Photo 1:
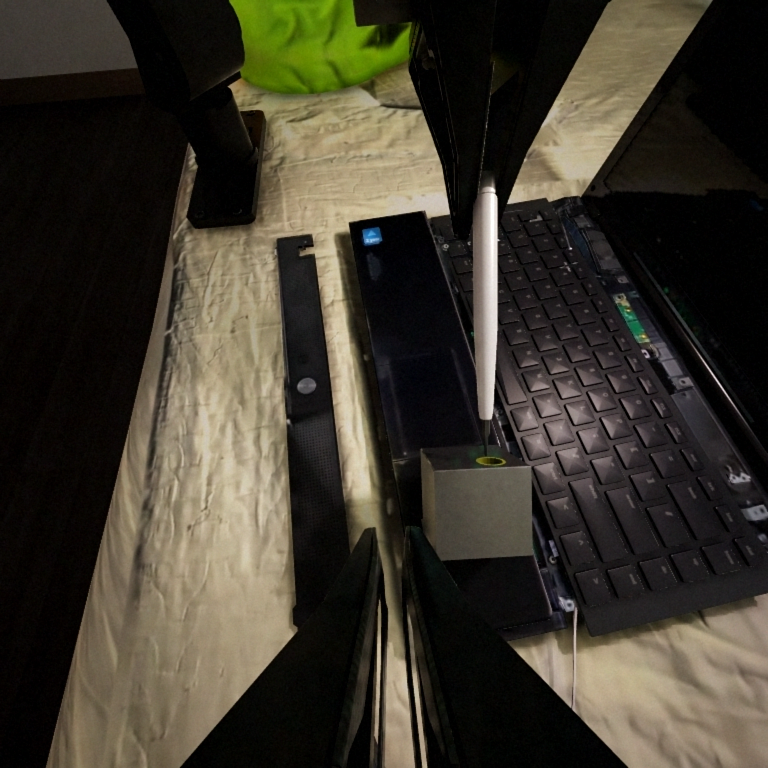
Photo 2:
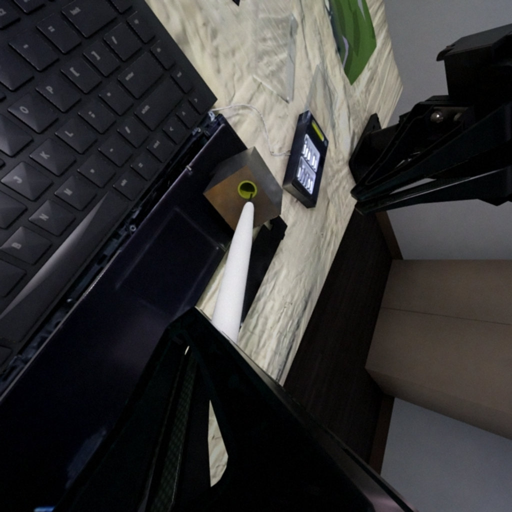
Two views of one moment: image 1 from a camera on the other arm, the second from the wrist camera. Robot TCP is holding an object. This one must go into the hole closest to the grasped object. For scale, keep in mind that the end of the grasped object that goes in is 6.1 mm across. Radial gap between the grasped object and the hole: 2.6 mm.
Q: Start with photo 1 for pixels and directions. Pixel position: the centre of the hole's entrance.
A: (490, 461)
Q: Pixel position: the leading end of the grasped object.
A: (485, 457)
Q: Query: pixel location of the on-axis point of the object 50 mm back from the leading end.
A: (485, 353)
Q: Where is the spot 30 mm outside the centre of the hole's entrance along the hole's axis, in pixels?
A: (489, 400)
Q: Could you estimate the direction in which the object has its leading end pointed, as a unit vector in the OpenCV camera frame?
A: [0.04, 0.99, 0.11]
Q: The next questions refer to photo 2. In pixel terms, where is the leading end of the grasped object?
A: (251, 193)
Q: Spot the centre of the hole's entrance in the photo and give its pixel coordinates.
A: (247, 189)
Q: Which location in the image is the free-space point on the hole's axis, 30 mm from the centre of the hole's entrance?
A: (240, 210)
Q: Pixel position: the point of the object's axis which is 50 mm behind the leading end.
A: (244, 230)
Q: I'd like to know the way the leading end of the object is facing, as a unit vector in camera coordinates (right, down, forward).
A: [0.07, -0.62, 0.78]
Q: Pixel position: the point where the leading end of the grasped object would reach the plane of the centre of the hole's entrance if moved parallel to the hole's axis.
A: (252, 191)
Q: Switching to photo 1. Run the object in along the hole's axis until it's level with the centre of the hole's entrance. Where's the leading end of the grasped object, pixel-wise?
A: (486, 462)
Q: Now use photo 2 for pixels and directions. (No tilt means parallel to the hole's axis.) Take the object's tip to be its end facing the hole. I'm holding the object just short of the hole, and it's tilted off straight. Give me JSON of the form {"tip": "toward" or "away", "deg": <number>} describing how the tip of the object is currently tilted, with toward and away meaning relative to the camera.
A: {"tip": "away", "deg": 3}
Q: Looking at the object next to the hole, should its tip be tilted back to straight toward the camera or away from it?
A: Its tip should be tilted back toward the camera.
